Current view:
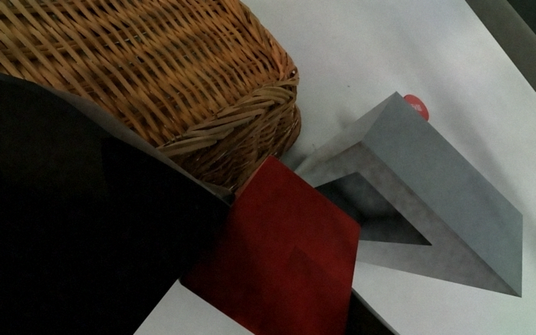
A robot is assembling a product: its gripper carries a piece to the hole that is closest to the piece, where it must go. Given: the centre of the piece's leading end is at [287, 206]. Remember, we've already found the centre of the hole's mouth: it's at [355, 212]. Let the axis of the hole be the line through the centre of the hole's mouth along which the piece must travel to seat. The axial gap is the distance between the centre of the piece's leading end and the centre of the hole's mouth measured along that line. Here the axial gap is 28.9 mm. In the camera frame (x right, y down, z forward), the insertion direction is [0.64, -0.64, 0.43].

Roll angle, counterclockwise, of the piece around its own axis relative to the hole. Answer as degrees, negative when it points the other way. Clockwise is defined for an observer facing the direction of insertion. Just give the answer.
-1
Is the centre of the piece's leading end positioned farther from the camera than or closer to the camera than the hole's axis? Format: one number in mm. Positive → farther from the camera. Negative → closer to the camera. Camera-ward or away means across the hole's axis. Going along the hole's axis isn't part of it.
-16.4
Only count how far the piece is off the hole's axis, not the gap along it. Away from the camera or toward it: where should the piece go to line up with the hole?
Away from it
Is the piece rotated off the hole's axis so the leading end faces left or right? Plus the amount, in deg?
Left, 13°
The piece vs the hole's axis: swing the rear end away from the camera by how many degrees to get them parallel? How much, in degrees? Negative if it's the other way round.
8
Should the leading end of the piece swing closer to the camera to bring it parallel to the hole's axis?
Yes
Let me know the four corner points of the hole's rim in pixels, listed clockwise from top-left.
[305, 191], [357, 170], [433, 246], [354, 239]
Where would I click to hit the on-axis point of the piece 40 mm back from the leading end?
[247, 288]
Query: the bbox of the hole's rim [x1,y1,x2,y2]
[305, 170, 433, 246]
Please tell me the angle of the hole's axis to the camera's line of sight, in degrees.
59°
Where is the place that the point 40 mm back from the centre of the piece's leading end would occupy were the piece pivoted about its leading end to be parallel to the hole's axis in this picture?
[231, 275]
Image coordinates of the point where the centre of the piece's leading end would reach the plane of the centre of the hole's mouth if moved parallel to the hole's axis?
[315, 170]
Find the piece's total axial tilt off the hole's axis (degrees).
15°
